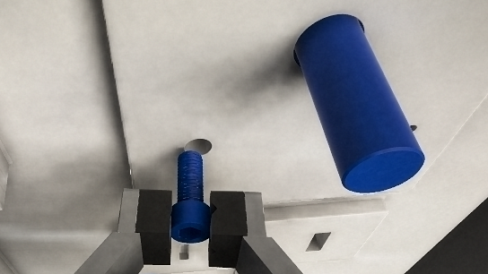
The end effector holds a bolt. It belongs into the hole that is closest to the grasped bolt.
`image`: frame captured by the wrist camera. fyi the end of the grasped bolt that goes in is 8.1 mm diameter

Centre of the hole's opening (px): [198, 148]
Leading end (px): [190, 158]
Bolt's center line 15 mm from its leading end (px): [190, 196]
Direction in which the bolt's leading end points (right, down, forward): [0.05, -0.84, 0.54]
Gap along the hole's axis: 3.6 mm
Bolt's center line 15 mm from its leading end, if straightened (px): [195, 196]
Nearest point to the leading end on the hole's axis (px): [199, 156]
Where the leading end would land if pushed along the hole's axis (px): [189, 150]
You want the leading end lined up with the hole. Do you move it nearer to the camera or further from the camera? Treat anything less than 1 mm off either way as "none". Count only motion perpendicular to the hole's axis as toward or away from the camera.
none
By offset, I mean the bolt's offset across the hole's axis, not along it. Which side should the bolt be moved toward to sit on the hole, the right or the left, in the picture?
right
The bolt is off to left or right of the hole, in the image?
Left
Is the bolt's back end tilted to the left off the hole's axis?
Yes
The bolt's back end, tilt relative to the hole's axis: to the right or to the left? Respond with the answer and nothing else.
Left
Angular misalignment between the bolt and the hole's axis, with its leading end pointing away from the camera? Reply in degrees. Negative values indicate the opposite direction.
2
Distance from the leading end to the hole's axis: 3.1 mm
